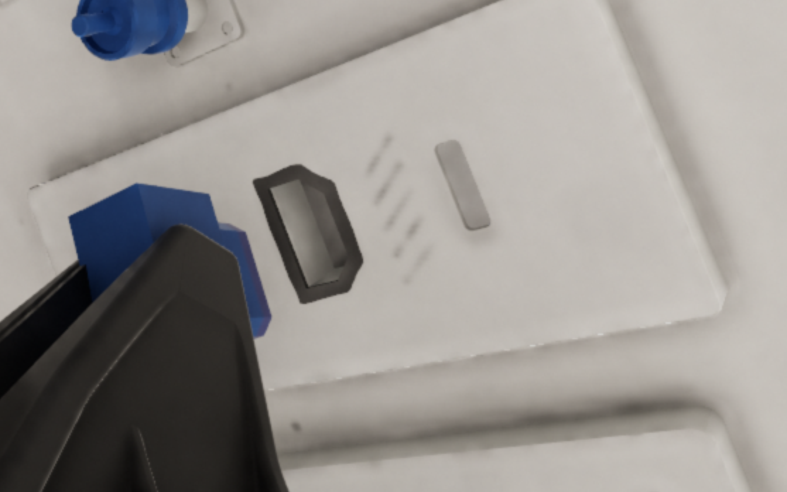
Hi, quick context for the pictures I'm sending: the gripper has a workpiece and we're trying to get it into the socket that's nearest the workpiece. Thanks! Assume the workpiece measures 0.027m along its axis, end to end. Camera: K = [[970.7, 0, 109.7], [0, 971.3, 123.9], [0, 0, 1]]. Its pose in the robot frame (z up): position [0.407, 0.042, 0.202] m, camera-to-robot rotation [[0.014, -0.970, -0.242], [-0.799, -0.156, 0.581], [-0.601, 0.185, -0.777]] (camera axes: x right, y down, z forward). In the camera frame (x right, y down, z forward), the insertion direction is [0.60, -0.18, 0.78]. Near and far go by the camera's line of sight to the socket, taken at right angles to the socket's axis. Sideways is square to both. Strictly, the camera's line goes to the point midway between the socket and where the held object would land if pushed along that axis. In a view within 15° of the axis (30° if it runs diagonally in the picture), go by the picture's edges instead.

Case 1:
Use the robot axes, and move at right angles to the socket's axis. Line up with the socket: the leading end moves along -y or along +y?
+y
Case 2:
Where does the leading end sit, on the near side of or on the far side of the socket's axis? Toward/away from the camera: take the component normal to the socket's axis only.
Near side
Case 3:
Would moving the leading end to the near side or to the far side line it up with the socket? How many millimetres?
Far side, 4.0 mm
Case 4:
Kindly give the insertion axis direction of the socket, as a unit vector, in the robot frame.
[0.00, 0.00, -1.00]
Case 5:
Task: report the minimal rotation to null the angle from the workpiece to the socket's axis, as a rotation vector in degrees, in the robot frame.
[4, -18, 0]
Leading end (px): (236, 282)
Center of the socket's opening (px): (310, 231)
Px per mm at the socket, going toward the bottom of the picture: 6.0
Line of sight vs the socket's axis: 31°
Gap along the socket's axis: 31.7 mm
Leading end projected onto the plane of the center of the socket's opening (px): (330, 224)
